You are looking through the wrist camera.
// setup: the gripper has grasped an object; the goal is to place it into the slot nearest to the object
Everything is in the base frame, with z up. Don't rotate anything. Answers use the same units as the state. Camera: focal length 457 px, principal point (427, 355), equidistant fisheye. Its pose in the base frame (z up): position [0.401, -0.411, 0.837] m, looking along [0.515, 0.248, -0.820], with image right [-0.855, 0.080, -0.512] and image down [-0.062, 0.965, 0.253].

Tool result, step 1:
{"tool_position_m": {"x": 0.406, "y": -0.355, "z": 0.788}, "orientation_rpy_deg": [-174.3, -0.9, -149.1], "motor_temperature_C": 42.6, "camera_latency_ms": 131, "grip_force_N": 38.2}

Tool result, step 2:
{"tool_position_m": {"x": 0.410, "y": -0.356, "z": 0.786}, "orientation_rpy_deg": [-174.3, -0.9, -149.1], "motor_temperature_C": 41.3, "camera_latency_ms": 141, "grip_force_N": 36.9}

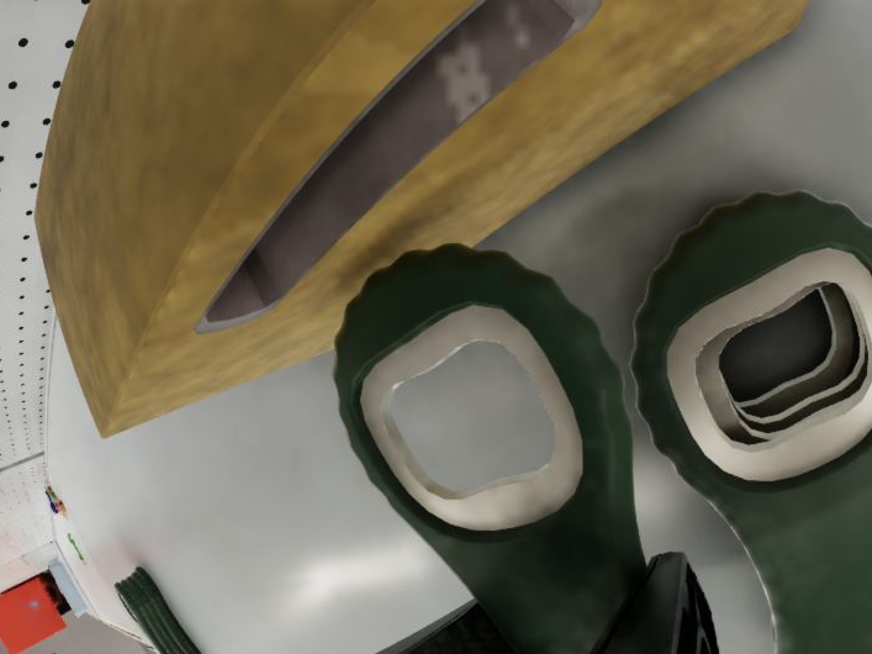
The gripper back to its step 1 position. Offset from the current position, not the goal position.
{"x": -0.004, "y": 0.001, "z": 0.002}
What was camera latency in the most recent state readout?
141 ms
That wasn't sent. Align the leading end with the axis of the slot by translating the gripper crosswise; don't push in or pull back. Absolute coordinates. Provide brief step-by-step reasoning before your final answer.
Now at {"x": 0.410, "y": -0.356, "z": 0.786}
Move by {"x": -0.012, "y": -0.007, "z": 0.017}
x: 0.410 - 0.012 = 0.398
y: -0.356 - 0.007 = -0.363
z: 0.786 + 0.017 = 0.803
Answer: {"x": 0.398, "y": -0.363, "z": 0.803}
